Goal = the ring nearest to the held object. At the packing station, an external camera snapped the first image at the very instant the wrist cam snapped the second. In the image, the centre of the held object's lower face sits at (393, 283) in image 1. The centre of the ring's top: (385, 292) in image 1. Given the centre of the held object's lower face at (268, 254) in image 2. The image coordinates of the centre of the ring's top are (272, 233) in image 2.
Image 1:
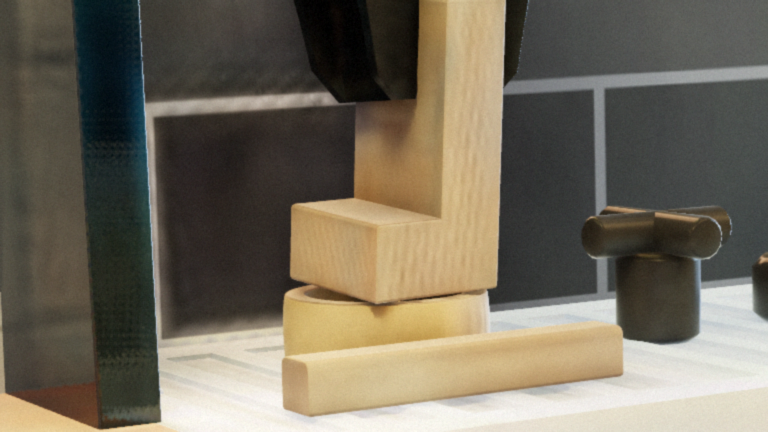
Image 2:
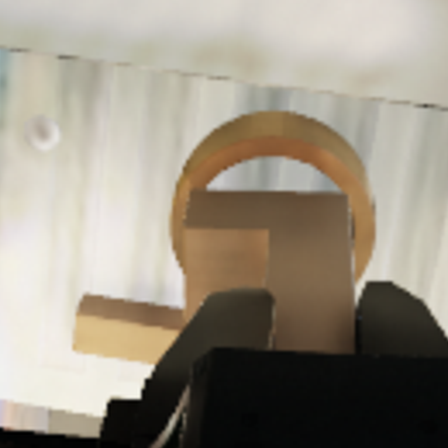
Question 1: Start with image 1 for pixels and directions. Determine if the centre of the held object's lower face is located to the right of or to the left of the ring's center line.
Right

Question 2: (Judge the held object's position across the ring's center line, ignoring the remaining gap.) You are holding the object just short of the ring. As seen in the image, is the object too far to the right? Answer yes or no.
Yes

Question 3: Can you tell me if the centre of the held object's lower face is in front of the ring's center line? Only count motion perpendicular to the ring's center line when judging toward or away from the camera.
Yes

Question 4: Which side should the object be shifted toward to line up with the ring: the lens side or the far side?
the far side

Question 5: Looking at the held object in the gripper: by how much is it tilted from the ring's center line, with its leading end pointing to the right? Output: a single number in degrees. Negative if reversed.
-2.7

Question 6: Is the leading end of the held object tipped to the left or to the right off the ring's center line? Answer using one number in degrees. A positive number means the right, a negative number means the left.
-2.7

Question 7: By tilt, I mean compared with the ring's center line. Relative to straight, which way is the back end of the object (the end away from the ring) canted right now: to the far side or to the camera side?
Camera side
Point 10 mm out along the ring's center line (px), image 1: (384, 242)
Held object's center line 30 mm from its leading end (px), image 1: (396, 130)
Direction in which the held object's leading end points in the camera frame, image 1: [-0.02, 0.99, 0.17]
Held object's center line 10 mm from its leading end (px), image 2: (266, 282)
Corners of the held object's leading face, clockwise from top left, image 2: (189, 187), (348, 191), (342, 316), (192, 312)
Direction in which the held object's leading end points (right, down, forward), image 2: [0.04, -0.34, 0.94]
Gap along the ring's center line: 2.2 mm
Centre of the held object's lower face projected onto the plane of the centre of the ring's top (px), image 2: (268, 249)
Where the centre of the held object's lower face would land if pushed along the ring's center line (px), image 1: (393, 294)
